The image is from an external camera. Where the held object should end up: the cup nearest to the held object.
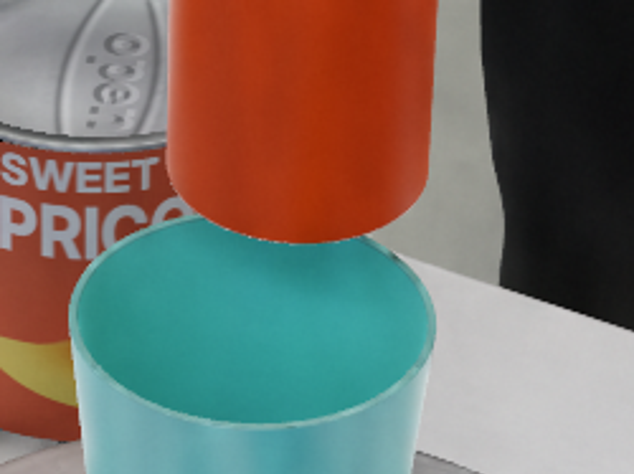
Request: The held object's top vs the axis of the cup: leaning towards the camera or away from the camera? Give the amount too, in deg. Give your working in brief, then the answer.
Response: If it were straight, the held object would be seen about 55° from end-on
It's seen about 55° from end-on
Its top leans 55 - 55 = 0°
Final answer: 0 deg
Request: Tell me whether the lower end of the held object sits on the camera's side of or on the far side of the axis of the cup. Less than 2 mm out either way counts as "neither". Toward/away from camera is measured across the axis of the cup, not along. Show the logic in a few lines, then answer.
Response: Leading end at [297, 169], cup at [253, 315]
Gap along the axis ≈ 14.7 mm
Pushed straight in, it lands at [293, 259]
Its miss has a component of 57.5 px away from the camera
Scale that way ≈ 4.44 px/mm
Offset = 57.5 / 4.44 = 13.0 mm
Final answer: far side
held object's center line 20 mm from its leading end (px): [302, 43]
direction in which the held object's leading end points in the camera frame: [-0.08, 0.77, 0.64]
